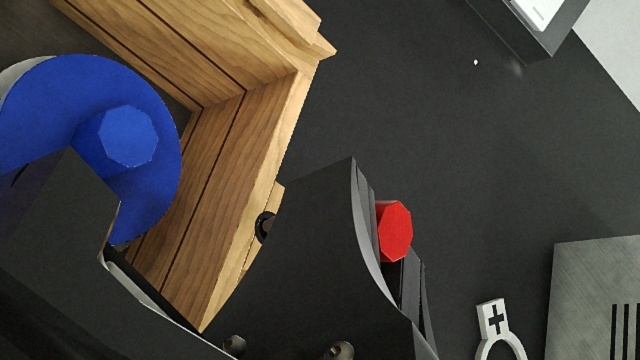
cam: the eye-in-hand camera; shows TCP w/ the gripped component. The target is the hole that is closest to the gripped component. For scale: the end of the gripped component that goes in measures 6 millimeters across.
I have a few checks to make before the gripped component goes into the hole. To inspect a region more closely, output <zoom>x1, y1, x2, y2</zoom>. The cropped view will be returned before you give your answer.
<zoom>200, 180, 300, 280</zoom>
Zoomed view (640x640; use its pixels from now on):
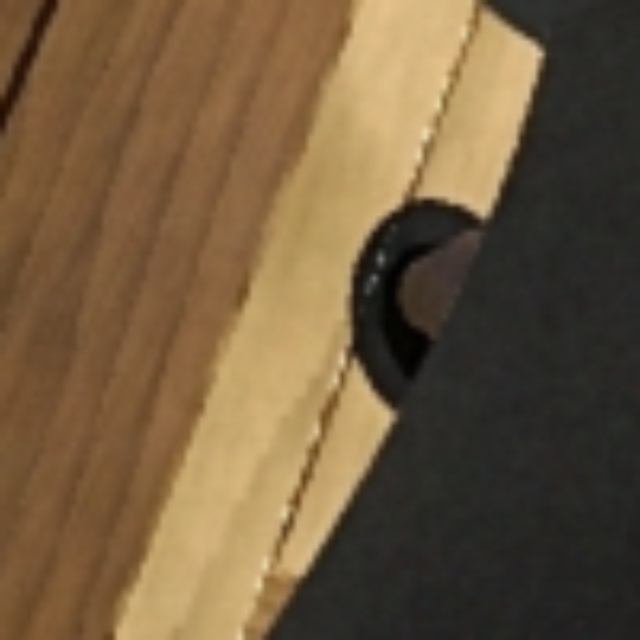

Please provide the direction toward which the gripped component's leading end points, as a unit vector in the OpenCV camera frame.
[-0.75, 0.01, 0.67]

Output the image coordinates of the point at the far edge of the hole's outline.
[499, 306]

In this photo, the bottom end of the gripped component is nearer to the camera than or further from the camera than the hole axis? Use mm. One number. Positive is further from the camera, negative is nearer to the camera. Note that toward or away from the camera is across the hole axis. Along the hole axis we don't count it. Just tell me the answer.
-4.0

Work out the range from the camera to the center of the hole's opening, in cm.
20.3 cm

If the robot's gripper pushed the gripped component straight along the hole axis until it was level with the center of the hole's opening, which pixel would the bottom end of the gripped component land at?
[371, 301]

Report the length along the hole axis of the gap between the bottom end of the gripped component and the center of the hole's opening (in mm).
3.4 mm

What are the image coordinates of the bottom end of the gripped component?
[419, 292]

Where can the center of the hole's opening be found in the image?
[441, 316]
